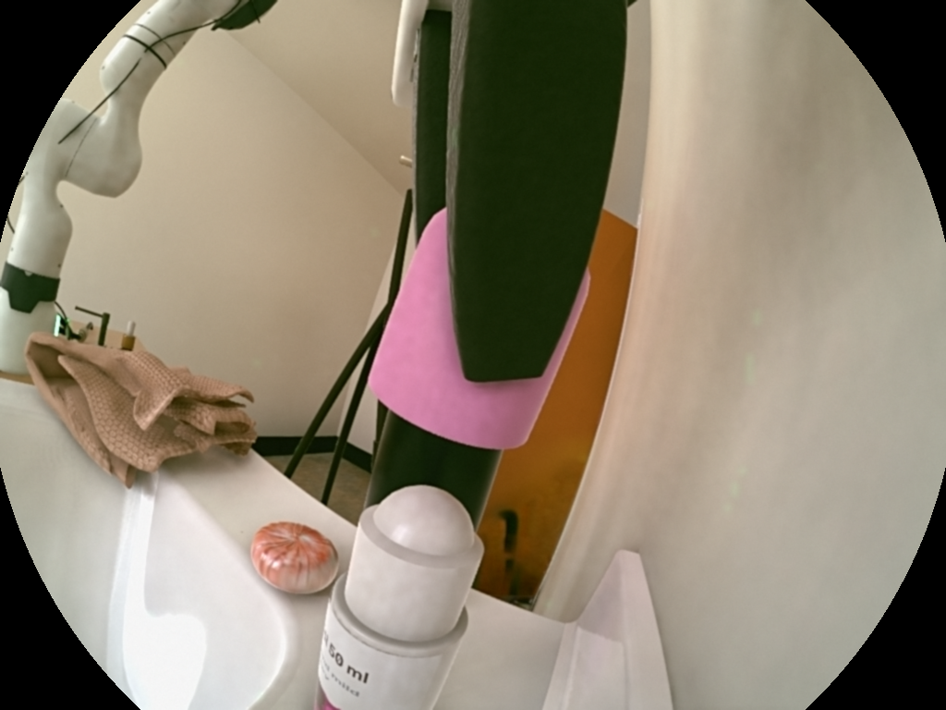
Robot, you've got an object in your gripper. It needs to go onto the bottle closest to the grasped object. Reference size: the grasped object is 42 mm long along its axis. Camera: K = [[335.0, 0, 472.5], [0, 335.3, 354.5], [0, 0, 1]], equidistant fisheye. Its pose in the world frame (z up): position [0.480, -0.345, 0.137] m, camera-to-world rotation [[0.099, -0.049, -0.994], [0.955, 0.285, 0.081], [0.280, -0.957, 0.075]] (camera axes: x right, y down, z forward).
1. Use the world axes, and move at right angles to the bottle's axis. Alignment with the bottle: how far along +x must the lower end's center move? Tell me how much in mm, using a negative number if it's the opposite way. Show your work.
Move right ≈ 2.2 mm, along [0.07, 1.00, 0.00]
Move farther from the camera ≈ 1.4 mm, along [-1.00, 0.07, 0.00]
x: 2.2 × 0.07 + 1.4 × -1.0 = -1.2 mm
=> -1.2

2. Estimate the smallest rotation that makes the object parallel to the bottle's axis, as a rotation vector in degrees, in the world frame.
[4, -13, 0]

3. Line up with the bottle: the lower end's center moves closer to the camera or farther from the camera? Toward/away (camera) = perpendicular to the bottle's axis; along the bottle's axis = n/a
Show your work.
Lower end at x=449, y=404, bottle at x=434, y=491
Gap along the axis ≈ 20.5 mm
Pushed straight on, it lands at x=424, y=490
Its miss has a component of 2.1 px closer to the camera
Scale that way ≈ 1.46 px/mm
Offset = 2.1 / 1.46 = 1.4 mm
=> farther

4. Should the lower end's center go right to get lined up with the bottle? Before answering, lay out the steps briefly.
Lower end at x=449, y=404, bottle at x=434, y=491
Gap along the axis ≈ 20.5 mm
Pushed straight on, it lands at x=424, y=490
Its miss has a component of 9.9 px left
Scale that way ≈ 4.4 px/mm
Offset = 9.9 / 4.4 = 2.2 mm
=> yes

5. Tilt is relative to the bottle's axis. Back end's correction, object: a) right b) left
b

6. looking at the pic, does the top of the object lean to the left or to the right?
right

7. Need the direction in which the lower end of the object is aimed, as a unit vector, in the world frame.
[-0.22, -0.08, -0.97]

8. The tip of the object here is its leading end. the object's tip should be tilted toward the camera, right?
yes
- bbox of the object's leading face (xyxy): [367, 370, 526, 449]
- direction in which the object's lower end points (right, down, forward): [-0.37, 0.92, 0.14]
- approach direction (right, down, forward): [-0.28, 0.96, -0.07]
